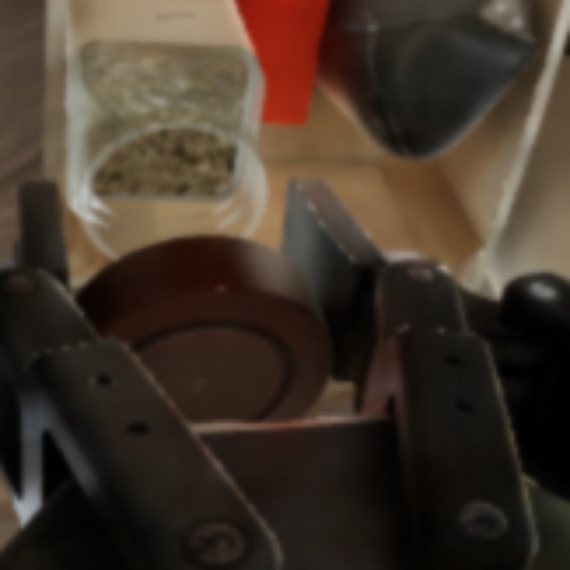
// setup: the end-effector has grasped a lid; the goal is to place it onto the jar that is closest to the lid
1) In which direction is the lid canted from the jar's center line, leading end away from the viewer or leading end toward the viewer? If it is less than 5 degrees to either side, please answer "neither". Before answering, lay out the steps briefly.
Leading end at [190, 332]
10 mm back along its center line: [198, 377]
If it were straight, that would be at [196, 375]
The difference has a component of 1.8 px away from the viewer
At about 4.13 px/mm, that's 1.8 / 4.13 = 0.4 mm
Its rear end leans asin(0.4 / 10) = 2° that way, so its leading end points toward the viewer
=> neither

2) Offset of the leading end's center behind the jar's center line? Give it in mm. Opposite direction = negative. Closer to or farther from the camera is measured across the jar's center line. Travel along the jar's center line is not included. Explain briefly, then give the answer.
Leading end at [190, 332], jar at [173, 201]
Gap along the axis ≈ 37.4 mm
Pushed straight on, it lands at [169, 201]
Its miss has a component of 1.4 px toward the viewer
Scale that way ≈ 3.99 px/mm
Offset = 1.4 / 3.99 = 0.4 mm
=> -0.4

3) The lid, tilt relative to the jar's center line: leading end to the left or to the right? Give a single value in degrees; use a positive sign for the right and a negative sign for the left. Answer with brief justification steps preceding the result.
Leading end at [190, 332]
10 mm back along its center line: [198, 377]
If it were straight, that would be at [196, 375]
The difference has a component of 2.1 px to the right
At about 6.14 px/mm, that's 2.1 / 6.14 = 0.3 mm
Its rear end leans asin(0.3 / 10) = 2° that way, so its leading end points to the left
=> -2

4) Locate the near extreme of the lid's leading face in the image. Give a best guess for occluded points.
[175, 235]

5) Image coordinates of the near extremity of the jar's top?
[159, 120]

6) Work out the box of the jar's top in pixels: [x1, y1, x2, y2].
[79, 119, 266, 274]

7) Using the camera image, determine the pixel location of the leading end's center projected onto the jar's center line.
[194, 333]
